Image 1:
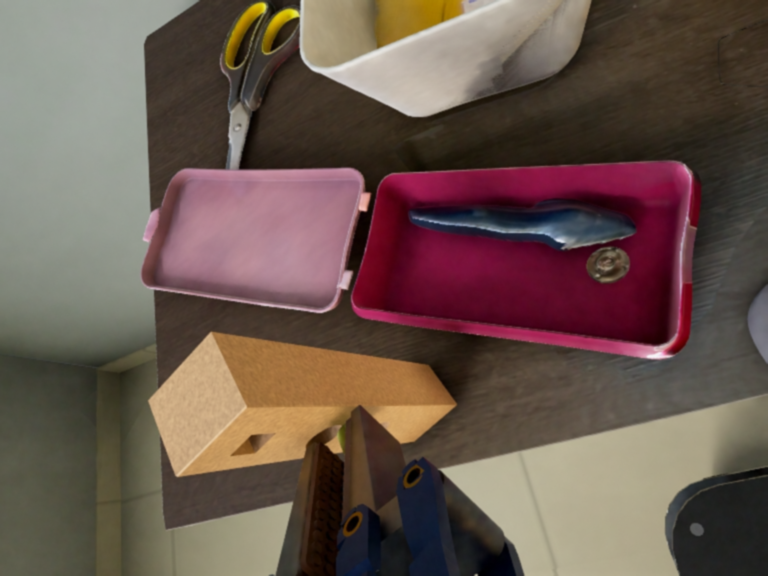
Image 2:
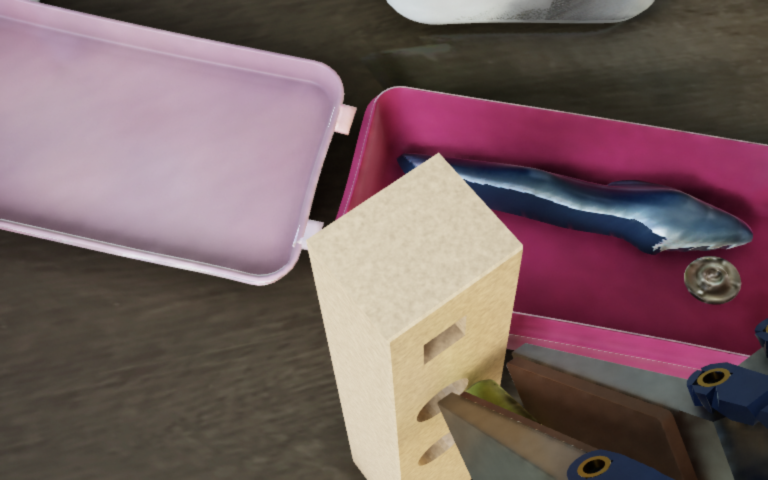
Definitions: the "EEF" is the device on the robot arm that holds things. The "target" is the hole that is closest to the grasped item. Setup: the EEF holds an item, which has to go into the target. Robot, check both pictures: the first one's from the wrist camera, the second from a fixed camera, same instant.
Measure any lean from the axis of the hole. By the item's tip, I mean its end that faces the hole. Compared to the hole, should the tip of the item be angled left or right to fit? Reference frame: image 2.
Right.
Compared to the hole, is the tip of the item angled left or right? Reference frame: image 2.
Left.
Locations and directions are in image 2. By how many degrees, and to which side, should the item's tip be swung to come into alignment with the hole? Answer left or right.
5 degrees, right
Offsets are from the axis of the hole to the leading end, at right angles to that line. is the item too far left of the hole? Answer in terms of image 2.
no
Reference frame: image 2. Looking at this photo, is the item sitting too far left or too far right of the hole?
It's sitting too far right.
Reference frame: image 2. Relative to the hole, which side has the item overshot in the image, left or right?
Right
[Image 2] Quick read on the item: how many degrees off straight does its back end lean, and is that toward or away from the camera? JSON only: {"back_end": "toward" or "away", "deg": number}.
{"back_end": "toward", "deg": 15}
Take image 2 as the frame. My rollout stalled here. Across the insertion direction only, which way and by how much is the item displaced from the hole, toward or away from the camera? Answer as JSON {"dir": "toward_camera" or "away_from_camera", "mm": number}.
{"dir": "away_from_camera", "mm": 9}
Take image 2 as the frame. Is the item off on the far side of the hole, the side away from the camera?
Yes
